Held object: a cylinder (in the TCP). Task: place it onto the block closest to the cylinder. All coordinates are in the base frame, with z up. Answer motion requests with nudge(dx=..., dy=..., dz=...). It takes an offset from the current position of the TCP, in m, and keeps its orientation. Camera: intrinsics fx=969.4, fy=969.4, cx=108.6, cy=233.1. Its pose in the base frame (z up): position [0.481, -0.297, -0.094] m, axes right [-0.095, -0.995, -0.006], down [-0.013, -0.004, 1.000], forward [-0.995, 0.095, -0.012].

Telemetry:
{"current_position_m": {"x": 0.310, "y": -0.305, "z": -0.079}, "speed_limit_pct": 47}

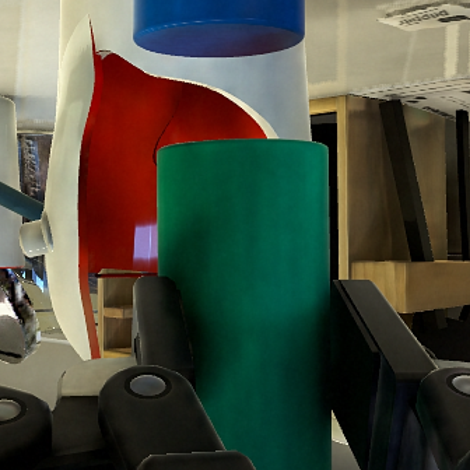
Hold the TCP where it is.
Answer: nudge(dx=0.000, dy=0.000, dz=0.000)
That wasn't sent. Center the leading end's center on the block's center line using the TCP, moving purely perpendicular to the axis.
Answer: nudge(dx=0.002, dy=0.004, dz=0.000)
